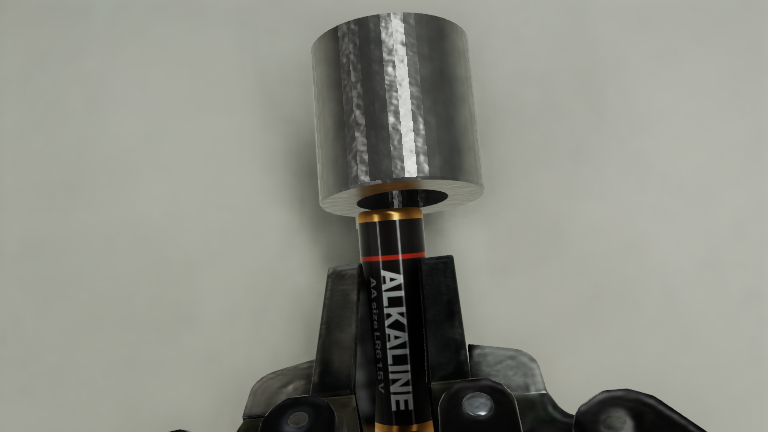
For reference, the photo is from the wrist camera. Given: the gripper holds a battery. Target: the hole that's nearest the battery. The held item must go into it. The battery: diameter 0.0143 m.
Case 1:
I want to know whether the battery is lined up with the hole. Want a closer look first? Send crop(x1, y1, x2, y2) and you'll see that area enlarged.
crop(210, 52, 590, 432)
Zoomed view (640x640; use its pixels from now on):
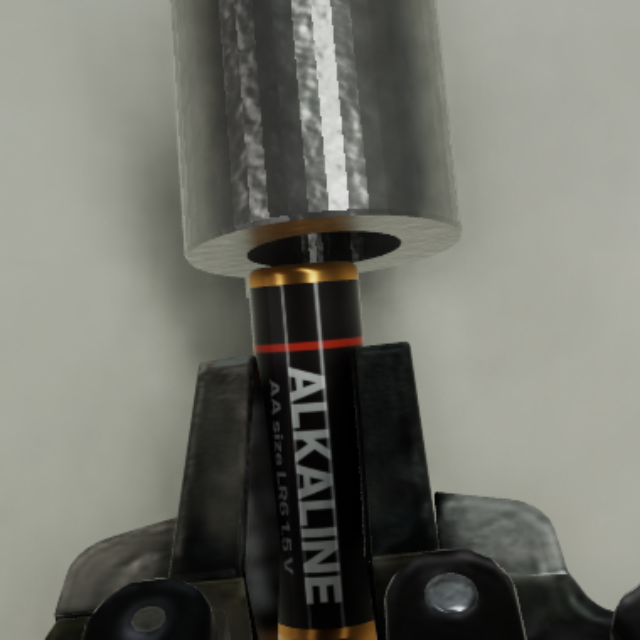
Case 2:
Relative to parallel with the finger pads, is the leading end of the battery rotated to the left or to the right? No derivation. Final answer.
right
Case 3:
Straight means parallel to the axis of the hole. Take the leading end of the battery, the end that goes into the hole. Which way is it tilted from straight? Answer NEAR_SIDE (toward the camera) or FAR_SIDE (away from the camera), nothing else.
NEAR_SIDE
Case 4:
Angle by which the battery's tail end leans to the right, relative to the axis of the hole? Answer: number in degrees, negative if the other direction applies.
0
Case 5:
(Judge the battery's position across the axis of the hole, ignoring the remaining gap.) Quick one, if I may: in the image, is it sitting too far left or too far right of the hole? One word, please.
left
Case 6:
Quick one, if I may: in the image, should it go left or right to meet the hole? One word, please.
right
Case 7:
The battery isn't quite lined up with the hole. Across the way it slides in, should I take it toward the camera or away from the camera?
toward
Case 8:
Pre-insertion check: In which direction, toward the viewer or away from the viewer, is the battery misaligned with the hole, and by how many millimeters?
Away from the viewer, 2 mm
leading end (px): [302, 265]
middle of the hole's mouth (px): [324, 250]
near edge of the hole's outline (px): [323, 232]
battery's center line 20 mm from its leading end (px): [314, 423]
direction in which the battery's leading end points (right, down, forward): [-0.08, -1.00, 0.03]
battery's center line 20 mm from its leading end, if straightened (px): [315, 423]
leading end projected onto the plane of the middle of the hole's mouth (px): [301, 255]
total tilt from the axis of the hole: 10°
